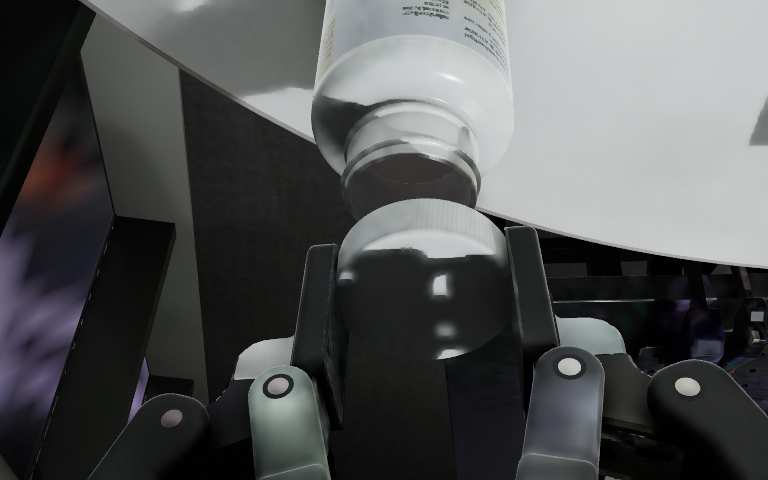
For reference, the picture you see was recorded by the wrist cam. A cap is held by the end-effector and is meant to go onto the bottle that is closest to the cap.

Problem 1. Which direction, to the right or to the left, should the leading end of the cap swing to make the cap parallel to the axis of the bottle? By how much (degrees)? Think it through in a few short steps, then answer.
Leading end at (424, 267)
10 mm back along its center line: (424, 297)
If it were straight, that would be at (424, 303)
The difference has a component of 0.2 px to the right
At about 4.49 px/mm, that's 0.2 / 4.49 = 0.0 mm
Its rear end leans asin(0.0 / 10) = 0° that way
Final answer: 0°
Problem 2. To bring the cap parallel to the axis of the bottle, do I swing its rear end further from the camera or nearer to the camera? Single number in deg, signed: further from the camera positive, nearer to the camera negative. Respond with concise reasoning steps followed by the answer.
If it were straight, the cap would be seen about 54° from end-on
It's seen about 42° from end-on
Its rear end leans 54 - 42 = 12° nearer to the camera, so its leading end points further from the camera
Final answer: 12
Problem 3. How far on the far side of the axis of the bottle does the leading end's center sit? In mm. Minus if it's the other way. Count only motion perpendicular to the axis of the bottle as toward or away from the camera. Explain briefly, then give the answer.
Leading end at (424, 267), bottle at (410, 199)
Gap along the axis ≈ 27.4 mm
Pushed straight on, it lands at (425, 180)
Its miss has a component of 19.7 px nearer to the camera
Scale that way ≈ 2.59 px/mm
Offset = 19.7 / 2.59 = 7.6 mm
Final answer: -7.6
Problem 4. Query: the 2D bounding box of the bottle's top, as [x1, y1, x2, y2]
[345, 153, 477, 240]
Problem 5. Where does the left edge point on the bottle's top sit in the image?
(343, 198)
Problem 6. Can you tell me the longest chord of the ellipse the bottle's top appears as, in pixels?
133
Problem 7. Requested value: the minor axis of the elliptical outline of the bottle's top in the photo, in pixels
87
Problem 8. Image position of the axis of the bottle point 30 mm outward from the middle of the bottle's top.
(408, 295)
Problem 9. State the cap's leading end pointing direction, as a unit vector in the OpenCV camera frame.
[0.04, -0.64, 0.76]
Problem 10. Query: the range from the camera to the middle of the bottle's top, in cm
20.4 cm
